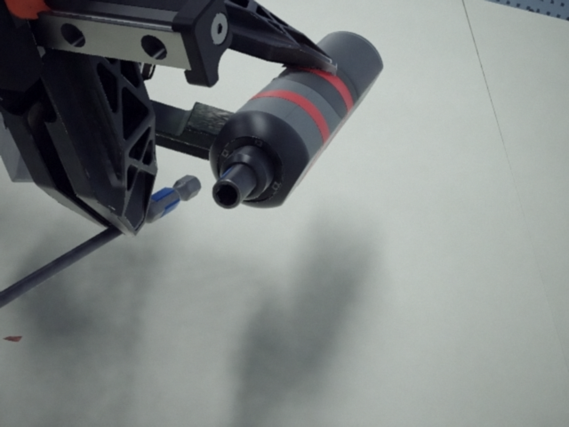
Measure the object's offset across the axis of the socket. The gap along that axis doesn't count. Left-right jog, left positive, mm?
-8.1 mm
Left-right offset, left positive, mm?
8.1 mm
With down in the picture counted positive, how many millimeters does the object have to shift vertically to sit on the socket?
5.7 mm
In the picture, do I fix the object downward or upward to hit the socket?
Fix it downward in the picture.
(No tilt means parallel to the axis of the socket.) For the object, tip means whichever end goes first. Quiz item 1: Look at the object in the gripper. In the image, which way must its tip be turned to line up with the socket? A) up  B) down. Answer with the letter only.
B
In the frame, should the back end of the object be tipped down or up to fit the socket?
up
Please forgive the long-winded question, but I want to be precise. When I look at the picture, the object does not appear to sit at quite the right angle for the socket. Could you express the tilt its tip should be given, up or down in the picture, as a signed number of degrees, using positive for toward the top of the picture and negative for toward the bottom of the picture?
-1.6°
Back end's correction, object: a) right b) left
a
